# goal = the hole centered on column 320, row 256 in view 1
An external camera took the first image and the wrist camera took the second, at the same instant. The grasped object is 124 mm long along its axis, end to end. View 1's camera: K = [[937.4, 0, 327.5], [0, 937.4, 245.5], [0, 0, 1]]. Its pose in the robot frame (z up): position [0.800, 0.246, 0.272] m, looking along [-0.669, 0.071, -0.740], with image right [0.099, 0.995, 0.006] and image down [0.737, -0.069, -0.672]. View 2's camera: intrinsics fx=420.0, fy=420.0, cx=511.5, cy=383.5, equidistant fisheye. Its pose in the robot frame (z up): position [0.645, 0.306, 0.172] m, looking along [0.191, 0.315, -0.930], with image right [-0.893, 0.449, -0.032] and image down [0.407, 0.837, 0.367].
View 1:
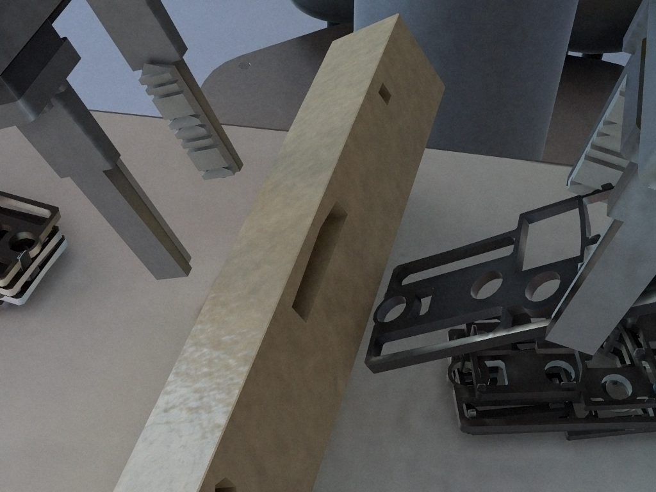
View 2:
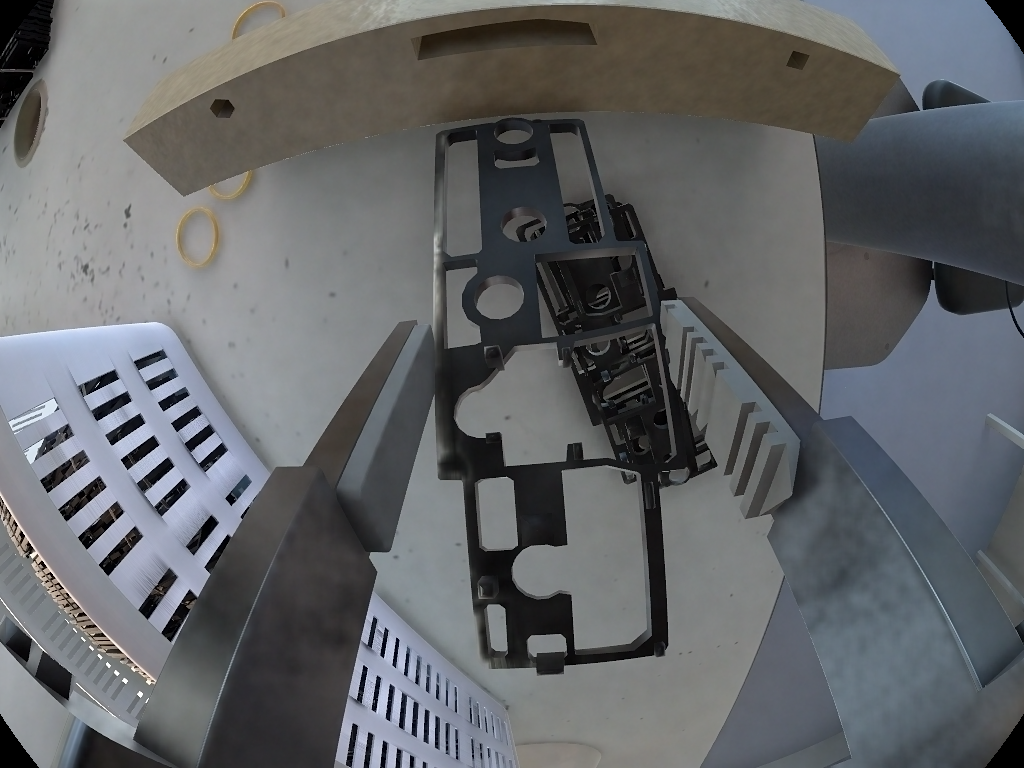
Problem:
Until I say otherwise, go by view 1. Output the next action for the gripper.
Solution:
Tilt the grasped object's tail end 2° toward the bottom of the picture, pivoting on its leading end. Move the grasped object 0.0209 m toward the top of the picture and 0.0164 m nearer to the camera. Then guide it straight in.
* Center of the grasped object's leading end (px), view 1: (376, 319)
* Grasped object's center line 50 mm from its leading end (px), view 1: (532, 278)
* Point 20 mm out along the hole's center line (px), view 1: (379, 240)
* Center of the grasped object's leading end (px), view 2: (509, 122)
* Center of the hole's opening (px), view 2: (505, 35)
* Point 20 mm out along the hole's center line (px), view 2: (510, 80)
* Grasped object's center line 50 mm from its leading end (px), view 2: (526, 278)
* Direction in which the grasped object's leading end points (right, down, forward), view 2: [-0.08, -0.96, 0.27]
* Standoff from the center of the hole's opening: 0.0026 m
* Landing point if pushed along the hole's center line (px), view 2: (508, 116)
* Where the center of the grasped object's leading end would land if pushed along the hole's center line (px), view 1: (369, 320)
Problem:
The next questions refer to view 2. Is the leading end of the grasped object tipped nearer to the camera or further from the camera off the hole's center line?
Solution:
Further
